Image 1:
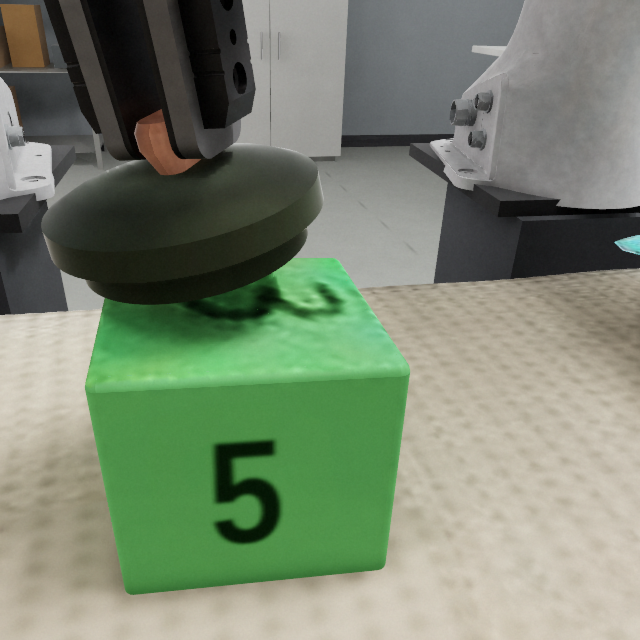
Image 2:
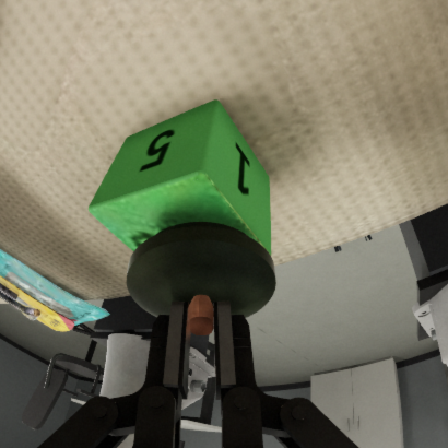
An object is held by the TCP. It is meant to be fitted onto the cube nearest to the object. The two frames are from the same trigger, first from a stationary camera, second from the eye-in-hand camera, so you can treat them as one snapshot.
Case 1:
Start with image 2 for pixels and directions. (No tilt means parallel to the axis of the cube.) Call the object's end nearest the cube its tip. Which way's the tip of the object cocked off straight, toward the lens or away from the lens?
Away
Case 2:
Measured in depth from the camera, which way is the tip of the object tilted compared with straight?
Away from the camera
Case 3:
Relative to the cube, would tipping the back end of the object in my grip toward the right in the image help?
No
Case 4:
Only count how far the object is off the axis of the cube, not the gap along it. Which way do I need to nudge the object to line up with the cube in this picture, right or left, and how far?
Left, 13.1 mm
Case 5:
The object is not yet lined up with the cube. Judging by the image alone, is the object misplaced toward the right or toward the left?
Toward the right
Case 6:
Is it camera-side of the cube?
No.
